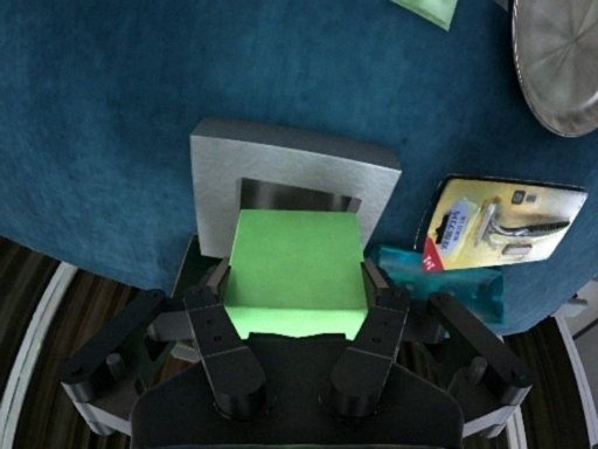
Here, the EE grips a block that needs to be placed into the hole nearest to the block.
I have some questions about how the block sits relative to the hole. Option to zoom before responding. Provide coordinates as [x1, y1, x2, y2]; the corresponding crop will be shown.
[180, 90, 440, 350]
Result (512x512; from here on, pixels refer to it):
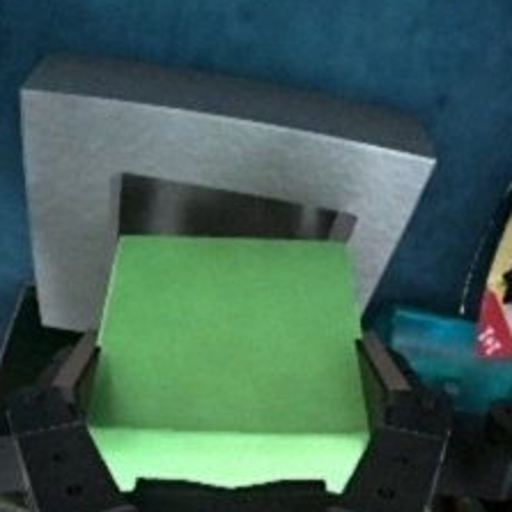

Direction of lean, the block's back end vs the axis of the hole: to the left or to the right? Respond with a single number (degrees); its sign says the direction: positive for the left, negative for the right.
0

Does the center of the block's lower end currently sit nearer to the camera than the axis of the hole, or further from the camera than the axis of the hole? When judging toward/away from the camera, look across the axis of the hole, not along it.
Further

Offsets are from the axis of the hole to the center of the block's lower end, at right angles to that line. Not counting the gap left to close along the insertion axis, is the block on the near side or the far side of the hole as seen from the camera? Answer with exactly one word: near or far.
far

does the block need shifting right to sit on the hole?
no

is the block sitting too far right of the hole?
yes

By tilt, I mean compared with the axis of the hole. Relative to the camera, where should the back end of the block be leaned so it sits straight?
Toward the camera

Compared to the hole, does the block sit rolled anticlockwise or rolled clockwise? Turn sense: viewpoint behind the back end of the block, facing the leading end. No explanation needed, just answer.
Anticlockwise

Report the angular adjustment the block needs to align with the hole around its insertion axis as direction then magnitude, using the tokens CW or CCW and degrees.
CW 9

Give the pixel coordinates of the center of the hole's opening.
(219, 270)

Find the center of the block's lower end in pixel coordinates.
(230, 300)

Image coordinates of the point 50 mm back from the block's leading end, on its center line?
(222, 431)

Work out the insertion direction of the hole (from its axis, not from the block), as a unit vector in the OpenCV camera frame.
[0.04, -0.70, 0.72]

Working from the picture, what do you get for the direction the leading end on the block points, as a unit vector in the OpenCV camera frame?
[0.04, -0.72, 0.70]

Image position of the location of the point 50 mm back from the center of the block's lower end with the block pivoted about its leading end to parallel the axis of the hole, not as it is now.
(222, 428)

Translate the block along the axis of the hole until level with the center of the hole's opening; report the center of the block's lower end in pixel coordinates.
(231, 292)

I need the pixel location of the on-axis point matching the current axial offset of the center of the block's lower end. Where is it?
(218, 278)
